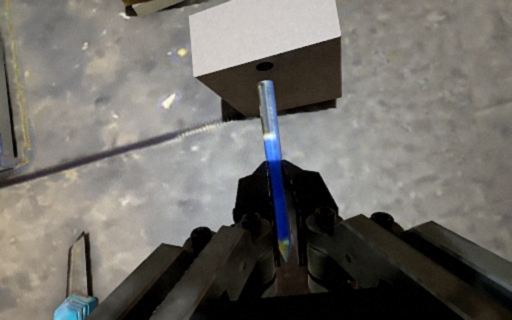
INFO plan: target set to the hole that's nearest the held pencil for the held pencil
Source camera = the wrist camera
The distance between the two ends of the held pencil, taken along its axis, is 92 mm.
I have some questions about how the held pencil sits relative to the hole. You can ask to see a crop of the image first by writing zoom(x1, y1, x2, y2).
zoom(200, 20, 300, 120)
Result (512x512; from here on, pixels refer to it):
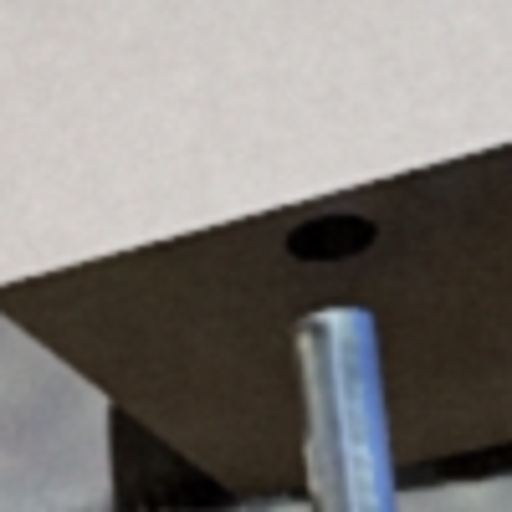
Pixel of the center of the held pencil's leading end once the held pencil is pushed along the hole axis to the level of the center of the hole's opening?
(323, 257)
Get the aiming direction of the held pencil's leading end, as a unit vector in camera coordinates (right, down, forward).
[-0.12, -0.99, 0.00]
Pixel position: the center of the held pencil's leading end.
(331, 322)
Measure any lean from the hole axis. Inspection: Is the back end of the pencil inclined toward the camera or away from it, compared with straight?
The back end is inclined 9° away from the camera.
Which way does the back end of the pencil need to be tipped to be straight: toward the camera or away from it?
The back end needs to be tipped toward the camera.
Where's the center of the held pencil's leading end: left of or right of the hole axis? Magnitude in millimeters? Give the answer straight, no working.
0.9 mm left
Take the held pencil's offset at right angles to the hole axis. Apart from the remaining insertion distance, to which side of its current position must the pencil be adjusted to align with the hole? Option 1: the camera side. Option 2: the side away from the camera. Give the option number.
1
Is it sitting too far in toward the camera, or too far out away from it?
Too far out away from it
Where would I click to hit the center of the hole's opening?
(330, 238)
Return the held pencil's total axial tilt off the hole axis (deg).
9
